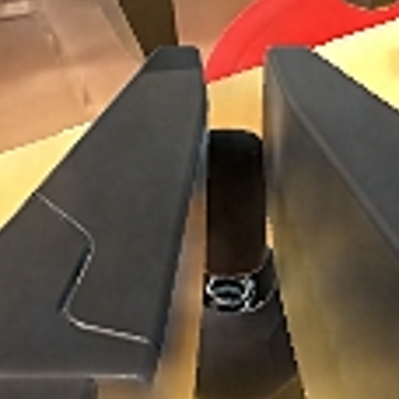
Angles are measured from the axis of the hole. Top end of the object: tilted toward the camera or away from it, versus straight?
Away

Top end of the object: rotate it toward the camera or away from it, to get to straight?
Toward

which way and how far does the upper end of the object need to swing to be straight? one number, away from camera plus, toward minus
-22.5°

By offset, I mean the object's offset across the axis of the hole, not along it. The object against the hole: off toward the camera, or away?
toward the camera
